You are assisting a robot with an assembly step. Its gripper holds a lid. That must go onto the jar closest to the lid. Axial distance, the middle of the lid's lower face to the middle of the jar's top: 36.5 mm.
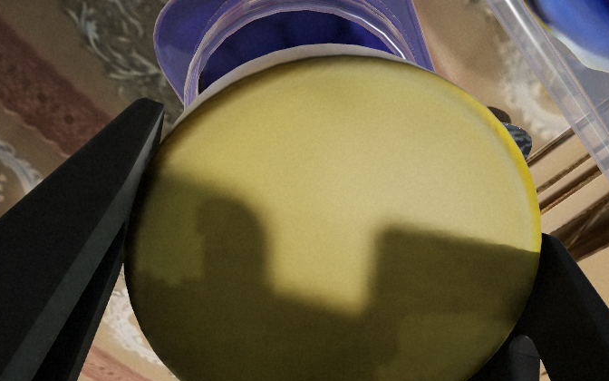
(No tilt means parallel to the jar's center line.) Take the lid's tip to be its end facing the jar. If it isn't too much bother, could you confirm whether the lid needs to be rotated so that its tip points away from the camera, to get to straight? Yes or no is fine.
No

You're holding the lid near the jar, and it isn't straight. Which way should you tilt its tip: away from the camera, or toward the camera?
toward

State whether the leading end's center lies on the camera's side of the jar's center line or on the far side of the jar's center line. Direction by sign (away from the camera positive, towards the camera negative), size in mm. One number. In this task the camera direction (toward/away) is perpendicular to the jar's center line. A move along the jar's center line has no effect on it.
0

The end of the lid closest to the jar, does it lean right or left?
It leans left.

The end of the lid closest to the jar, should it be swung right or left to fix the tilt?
It should be swung right.

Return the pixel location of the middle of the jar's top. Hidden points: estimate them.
(303, 125)

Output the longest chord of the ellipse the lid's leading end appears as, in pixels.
355

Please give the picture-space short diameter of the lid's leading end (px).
323

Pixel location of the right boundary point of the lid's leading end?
(497, 221)

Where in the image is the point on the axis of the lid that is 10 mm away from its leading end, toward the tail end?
(334, 256)

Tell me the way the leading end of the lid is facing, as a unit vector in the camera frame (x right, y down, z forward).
[-0.08, -0.39, 0.92]

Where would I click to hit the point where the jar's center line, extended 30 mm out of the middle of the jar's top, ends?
(301, 205)

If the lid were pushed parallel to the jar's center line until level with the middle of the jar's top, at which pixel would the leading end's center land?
(322, 125)

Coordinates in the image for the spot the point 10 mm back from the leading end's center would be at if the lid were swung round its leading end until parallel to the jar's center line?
(328, 269)

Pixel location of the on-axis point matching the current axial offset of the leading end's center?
(301, 228)
